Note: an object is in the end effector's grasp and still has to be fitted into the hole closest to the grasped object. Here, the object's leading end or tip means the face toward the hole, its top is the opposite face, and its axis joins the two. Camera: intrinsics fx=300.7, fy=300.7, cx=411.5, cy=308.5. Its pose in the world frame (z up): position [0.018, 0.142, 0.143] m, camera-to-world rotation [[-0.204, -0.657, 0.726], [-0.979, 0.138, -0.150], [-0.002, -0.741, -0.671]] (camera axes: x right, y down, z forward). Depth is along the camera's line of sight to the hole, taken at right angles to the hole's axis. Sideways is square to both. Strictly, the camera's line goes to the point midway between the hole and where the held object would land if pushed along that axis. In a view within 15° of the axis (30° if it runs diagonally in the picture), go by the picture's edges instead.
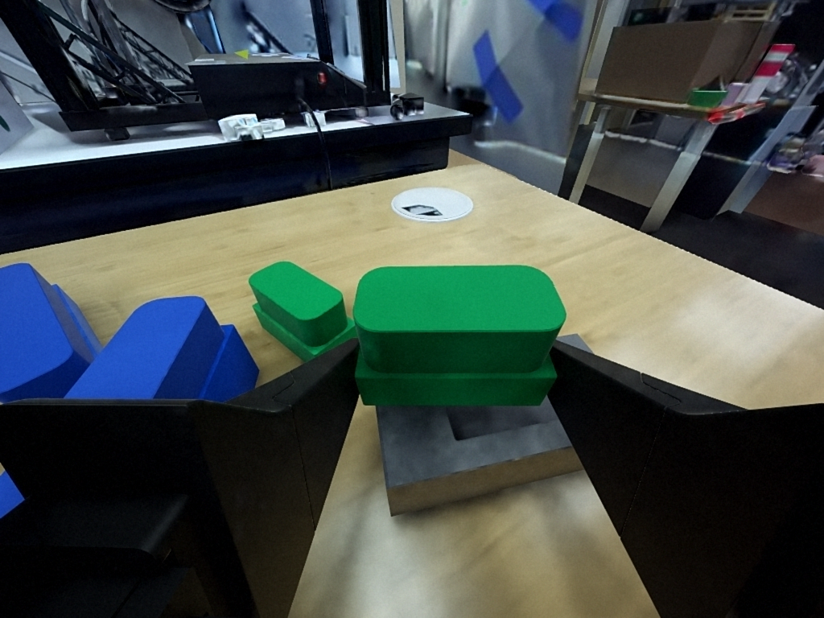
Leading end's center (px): (448, 368)
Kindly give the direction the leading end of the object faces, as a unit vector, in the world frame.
[0.06, -0.04, -1.00]
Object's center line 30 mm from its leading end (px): (453, 315)
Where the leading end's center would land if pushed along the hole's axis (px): (445, 389)
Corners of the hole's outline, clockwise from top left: (433, 371), (562, 348), (607, 408), (455, 441)
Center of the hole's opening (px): (515, 389)
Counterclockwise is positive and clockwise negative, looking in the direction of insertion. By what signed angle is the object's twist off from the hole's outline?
-13°
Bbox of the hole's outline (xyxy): [433, 348, 607, 441]
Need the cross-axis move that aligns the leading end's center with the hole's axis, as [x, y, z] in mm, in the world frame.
[-5.8, -29.3, 0.0]
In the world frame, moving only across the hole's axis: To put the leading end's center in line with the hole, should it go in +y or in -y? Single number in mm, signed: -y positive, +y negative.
29
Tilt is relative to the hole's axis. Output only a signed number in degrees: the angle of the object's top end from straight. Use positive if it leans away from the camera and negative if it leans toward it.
-4
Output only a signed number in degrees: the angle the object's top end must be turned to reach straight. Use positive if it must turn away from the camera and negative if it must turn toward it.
4
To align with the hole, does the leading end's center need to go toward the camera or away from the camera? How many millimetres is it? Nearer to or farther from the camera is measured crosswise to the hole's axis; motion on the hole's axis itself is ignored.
Away, 11 mm
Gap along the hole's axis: 15 mm
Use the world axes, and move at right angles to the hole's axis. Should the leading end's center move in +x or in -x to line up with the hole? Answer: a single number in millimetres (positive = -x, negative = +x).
6
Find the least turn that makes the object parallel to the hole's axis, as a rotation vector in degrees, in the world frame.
[2, 4, 0]
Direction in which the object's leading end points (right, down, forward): [0.03, 0.69, 0.72]
